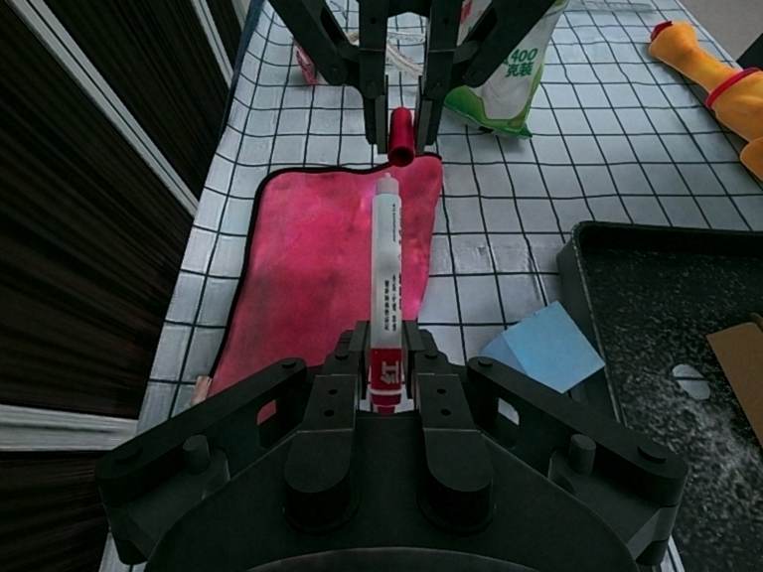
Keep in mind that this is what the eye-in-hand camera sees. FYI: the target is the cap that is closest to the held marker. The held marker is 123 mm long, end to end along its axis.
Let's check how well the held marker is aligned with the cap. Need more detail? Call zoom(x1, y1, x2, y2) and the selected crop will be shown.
zoom(300, 80, 470, 250)
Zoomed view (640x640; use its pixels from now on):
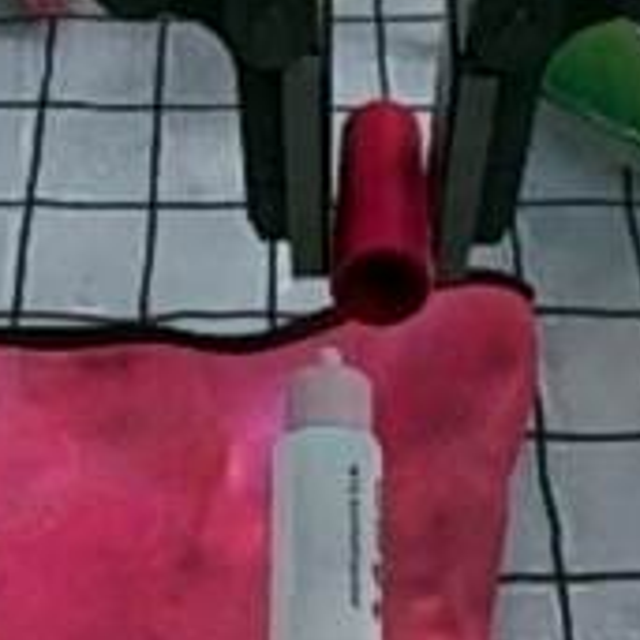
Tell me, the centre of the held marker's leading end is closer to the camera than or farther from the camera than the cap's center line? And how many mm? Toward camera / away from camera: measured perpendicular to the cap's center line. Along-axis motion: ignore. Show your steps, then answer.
Leading end at (327, 348), cap at (380, 289)
Gap along the axis ≈ 21.3 mm
Pushed straight in, it lands at (329, 243)
Its miss has a component of 46.0 px closer to the camera
Scale that way ≈ 5.32 px/mm
Offset = 46.0 / 5.32 = 8.6 mm
Answer: 8.6 mm closer
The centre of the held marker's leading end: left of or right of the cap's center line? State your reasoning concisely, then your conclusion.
Leading end at (327, 348), cap at (380, 289)
Gap along the axis ≈ 21.3 mm
Pushed straight in, it lands at (329, 243)
Its miss has a component of 51.5 px left
Scale that way ≈ 6.49 px/mm
Offset = 51.5 / 6.49 = 7.9 mm
Answer: Left
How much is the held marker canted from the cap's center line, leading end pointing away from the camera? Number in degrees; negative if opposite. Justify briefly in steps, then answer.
Leading end at (327, 348)
30 mm back along its center line: (326, 548)
If it were straight, that would be at (323, 518)
The difference has a component of 36.8 px farther from the camera
At about 4.56 px/mm, that's 36.8 / 4.56 = 8.1 mm
Its rear end leans asin(8.1 / 30) = 16° that way, so its leading end points closer to the camera
Answer: -16
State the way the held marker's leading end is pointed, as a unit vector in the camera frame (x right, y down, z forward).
[0.01, -0.98, 0.17]
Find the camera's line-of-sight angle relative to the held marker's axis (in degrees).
60
